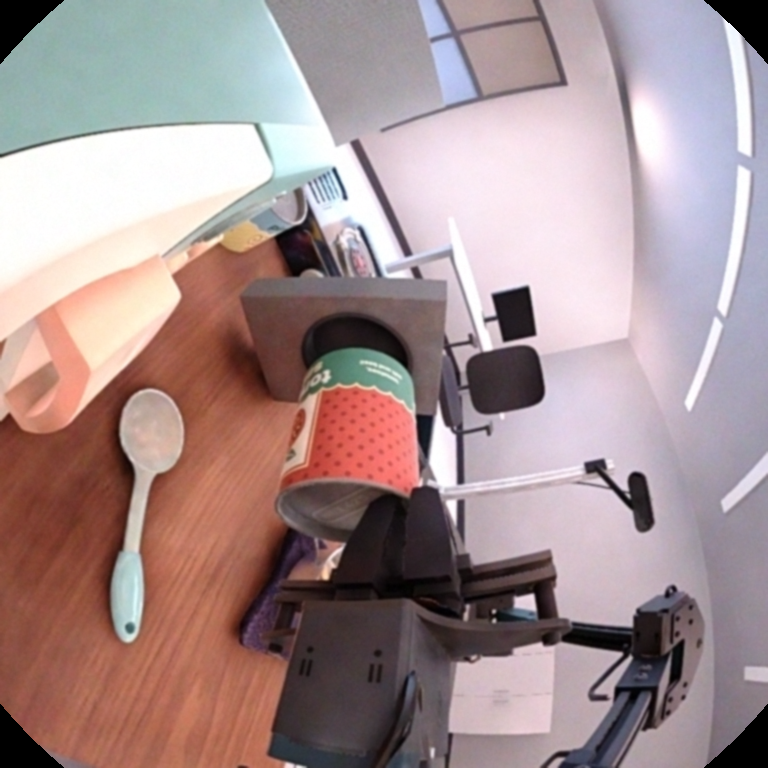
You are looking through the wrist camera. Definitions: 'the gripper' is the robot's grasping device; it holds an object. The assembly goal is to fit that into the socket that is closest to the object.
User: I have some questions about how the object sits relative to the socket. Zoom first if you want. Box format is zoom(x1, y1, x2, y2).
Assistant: zoom(190, 190, 560, 560)
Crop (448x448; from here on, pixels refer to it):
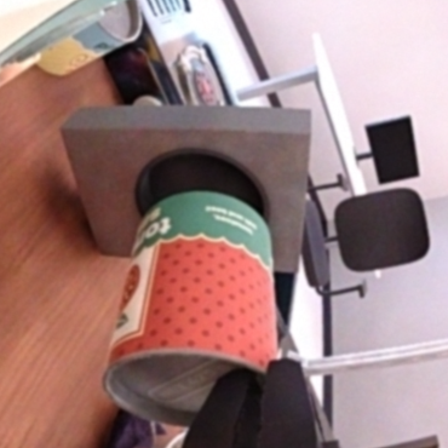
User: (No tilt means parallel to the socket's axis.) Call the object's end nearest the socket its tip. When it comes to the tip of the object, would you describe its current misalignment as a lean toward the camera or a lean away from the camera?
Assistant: Away
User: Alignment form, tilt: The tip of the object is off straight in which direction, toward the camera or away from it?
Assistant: The tip is off straight by 3° away from the camera.
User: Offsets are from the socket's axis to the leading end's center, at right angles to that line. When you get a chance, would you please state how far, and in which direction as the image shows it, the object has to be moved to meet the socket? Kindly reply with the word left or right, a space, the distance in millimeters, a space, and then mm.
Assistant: left 7.1 mm
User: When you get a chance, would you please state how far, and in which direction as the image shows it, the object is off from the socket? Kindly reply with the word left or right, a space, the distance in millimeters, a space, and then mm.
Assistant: right 7.1 mm
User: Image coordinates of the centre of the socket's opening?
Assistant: (200, 207)
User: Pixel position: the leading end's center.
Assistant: (203, 243)
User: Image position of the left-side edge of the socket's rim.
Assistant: (140, 188)
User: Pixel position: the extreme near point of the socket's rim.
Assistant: (215, 156)
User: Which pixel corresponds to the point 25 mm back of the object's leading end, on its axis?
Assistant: (200, 282)
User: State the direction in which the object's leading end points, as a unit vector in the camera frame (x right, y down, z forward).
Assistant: [0.01, -0.68, 0.73]
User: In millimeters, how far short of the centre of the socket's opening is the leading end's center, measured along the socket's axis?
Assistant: 26.1 mm
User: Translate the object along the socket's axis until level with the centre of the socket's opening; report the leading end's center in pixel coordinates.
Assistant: (213, 209)
